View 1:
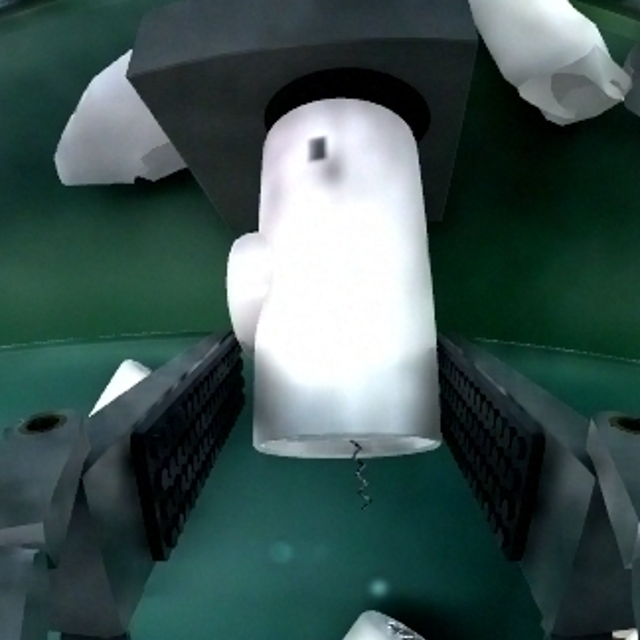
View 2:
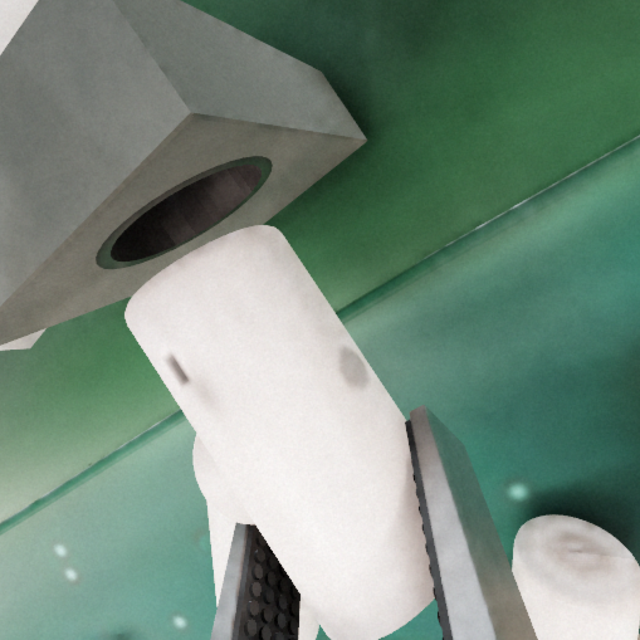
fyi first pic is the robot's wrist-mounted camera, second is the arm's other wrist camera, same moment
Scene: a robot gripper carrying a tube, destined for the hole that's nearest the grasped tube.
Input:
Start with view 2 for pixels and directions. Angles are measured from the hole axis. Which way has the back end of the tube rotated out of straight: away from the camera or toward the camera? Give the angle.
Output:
Toward the camera, 4.5°

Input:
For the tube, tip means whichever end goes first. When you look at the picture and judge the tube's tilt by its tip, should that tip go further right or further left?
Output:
The tip should go further left.

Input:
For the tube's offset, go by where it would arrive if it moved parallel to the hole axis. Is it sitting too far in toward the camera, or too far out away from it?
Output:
Too far in toward the camera

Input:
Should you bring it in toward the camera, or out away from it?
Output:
Out away from it

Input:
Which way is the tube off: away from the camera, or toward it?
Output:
toward

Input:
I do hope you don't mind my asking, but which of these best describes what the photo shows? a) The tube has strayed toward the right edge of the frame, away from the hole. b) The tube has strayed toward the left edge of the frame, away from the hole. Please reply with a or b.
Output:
b

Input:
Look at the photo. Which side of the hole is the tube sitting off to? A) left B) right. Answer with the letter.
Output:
A
